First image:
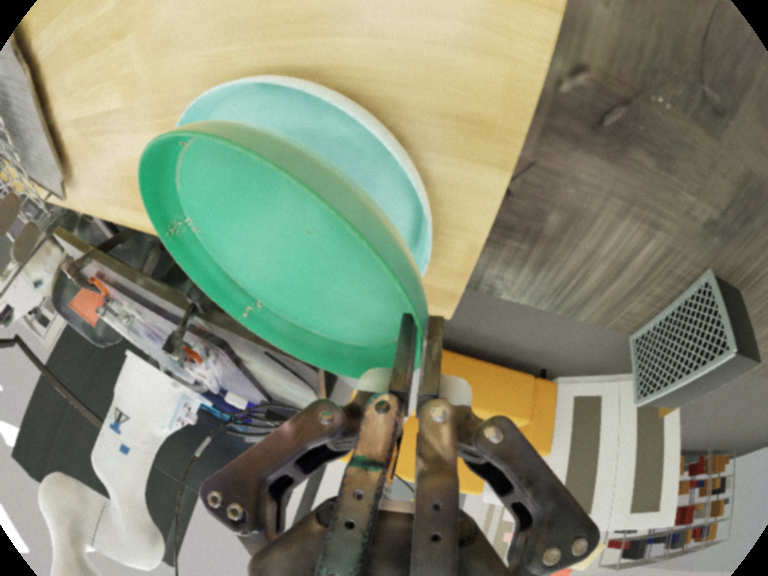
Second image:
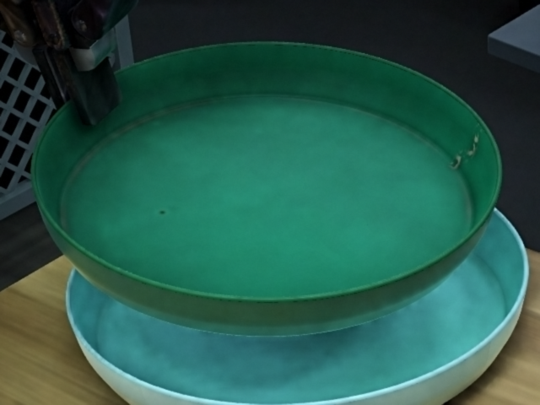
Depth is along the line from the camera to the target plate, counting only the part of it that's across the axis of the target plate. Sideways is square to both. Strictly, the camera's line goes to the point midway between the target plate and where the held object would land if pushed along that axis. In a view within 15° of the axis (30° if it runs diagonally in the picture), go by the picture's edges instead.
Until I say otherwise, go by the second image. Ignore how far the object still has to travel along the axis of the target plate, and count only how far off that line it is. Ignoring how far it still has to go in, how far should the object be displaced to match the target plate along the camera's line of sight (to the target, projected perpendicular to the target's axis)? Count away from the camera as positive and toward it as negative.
-10 mm
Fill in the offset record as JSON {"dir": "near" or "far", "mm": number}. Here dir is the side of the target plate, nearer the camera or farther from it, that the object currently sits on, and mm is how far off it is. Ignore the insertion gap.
{"dir": "far", "mm": 10}
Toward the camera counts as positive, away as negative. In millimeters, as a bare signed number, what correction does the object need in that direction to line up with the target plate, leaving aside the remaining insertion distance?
10
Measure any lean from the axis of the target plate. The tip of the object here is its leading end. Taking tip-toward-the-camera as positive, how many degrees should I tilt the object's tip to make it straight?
5.0 degrees
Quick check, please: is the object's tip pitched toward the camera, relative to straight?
No
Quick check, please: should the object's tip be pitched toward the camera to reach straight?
Yes
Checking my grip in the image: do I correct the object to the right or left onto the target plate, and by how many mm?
Right, 9 mm
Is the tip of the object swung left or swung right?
It's swung left.
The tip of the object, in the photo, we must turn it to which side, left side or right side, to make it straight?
right
